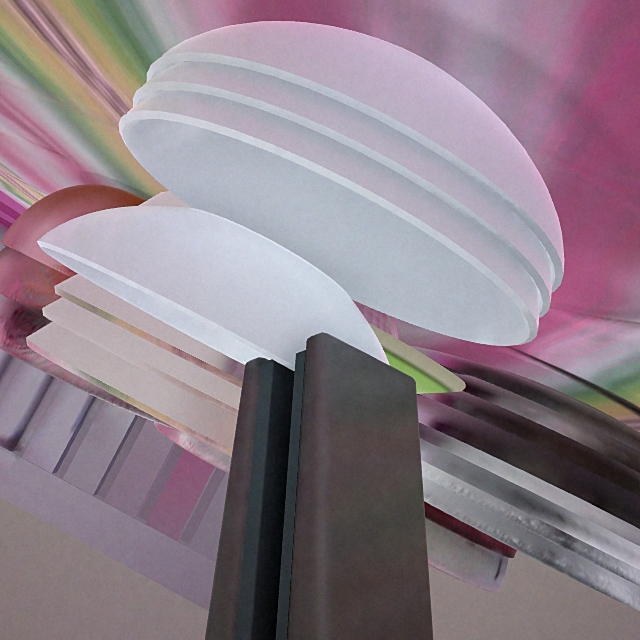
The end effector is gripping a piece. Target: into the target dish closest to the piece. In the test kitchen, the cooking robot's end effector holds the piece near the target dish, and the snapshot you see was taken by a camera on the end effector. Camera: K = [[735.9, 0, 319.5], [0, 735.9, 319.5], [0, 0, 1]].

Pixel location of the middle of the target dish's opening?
(323, 244)

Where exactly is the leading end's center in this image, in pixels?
(265, 258)

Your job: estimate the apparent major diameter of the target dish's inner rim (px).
444

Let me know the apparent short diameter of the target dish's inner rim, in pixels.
95

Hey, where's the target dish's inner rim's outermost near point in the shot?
(360, 193)

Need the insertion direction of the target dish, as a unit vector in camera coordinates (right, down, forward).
[0.45, -0.89, 0.12]

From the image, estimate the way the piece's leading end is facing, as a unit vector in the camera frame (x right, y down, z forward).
[0.46, -0.88, 0.14]

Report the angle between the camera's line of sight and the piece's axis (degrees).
80

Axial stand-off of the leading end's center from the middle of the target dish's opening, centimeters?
0.34 cm

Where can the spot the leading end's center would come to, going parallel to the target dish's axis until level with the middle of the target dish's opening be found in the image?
(273, 244)

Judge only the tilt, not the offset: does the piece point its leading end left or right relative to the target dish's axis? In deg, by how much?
1° right

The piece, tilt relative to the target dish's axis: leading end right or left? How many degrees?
1° right

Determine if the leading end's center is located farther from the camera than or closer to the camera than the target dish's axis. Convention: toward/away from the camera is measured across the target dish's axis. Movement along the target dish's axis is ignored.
Farther

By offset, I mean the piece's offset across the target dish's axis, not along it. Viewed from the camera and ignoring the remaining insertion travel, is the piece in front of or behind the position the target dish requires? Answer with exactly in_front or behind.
behind

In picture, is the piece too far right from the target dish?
No

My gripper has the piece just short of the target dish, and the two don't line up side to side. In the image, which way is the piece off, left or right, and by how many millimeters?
Left, 8.4 mm

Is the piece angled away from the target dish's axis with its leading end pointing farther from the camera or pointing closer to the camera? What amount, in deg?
1° farther

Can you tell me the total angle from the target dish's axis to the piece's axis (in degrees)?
1
